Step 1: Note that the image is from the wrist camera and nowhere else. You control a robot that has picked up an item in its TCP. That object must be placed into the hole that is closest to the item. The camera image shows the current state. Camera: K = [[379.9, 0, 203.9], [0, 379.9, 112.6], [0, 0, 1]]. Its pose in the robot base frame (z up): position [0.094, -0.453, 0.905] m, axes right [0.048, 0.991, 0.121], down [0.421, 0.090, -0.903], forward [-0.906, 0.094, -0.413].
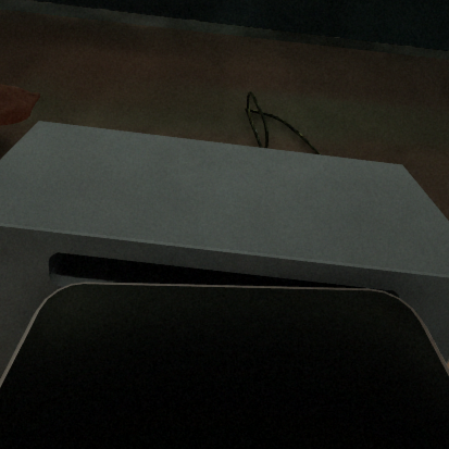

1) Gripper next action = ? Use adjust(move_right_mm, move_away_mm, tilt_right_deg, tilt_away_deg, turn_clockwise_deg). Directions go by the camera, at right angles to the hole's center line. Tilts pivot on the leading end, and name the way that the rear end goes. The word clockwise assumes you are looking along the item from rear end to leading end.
adjust(-0.1, 0.0, 1, 1, 8)
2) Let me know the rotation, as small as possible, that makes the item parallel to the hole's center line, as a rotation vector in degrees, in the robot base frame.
[0, 1, 1]
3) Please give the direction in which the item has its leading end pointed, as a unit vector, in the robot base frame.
[-1.00, 0.09, -0.02]
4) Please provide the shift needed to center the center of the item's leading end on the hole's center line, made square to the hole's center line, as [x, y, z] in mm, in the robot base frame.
[0.0, -0.1, 0.0]
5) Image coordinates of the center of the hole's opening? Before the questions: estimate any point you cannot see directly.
(224, 288)
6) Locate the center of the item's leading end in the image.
(224, 294)
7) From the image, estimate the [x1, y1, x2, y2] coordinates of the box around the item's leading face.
[65, 276, 390, 312]
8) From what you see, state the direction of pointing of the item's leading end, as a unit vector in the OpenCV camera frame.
[0.04, -0.40, 0.92]
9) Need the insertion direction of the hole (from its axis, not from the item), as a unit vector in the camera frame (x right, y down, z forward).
[0.03, -0.41, 0.91]
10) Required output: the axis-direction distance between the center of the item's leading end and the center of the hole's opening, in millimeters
2 mm
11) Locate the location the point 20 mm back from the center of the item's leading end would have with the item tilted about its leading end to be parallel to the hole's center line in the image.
(226, 398)
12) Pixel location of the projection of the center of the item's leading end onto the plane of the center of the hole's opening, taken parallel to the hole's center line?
(224, 288)
